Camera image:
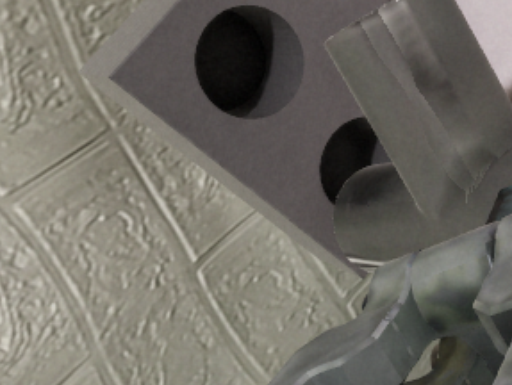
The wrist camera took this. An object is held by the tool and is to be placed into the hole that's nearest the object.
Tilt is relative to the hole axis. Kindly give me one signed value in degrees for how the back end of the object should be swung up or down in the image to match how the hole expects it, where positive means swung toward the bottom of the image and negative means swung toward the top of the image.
+11°
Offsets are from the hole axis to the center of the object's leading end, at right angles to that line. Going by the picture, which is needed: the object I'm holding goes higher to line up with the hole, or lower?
higher
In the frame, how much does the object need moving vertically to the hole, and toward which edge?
13.7 mm, toward the top edge
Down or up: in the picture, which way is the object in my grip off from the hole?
down
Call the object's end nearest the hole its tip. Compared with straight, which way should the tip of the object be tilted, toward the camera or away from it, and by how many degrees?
Toward the camera, 4°
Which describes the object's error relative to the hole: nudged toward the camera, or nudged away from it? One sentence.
It's nudged toward the camera.
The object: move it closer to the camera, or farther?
Farther
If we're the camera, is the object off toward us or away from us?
toward us
